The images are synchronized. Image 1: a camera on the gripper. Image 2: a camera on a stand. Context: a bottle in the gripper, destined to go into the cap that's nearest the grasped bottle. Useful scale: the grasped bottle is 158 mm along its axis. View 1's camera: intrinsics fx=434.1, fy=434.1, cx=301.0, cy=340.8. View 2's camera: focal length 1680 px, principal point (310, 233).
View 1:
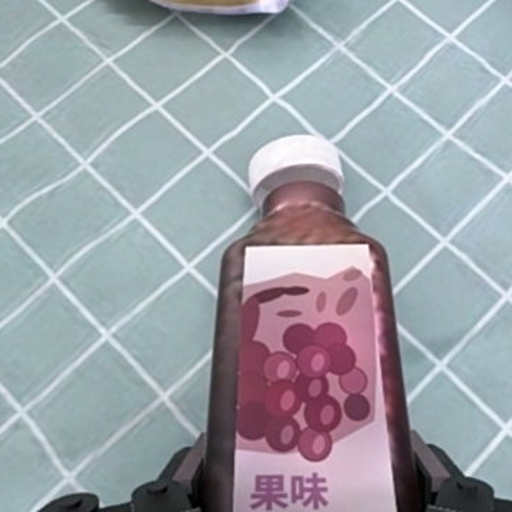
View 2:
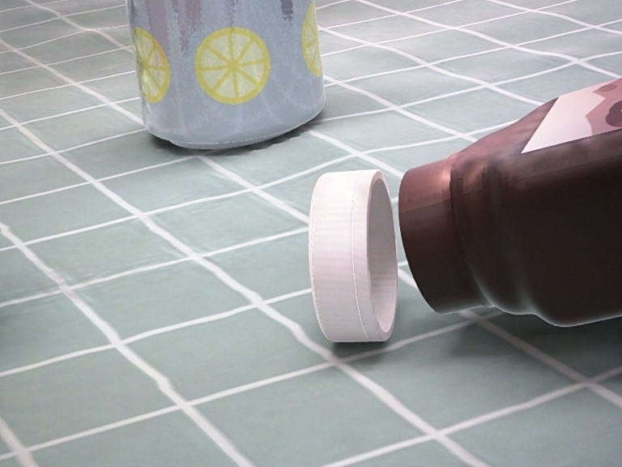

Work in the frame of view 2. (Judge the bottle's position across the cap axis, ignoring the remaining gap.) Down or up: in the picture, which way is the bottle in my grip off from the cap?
up
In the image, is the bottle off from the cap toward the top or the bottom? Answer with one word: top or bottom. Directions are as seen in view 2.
top
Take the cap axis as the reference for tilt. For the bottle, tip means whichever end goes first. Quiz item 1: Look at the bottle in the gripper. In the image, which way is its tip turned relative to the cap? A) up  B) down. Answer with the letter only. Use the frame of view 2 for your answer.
B
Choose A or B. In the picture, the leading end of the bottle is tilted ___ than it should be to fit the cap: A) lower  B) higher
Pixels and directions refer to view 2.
A
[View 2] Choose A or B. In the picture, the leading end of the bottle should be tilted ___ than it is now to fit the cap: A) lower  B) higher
B
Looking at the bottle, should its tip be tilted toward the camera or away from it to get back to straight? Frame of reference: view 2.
toward
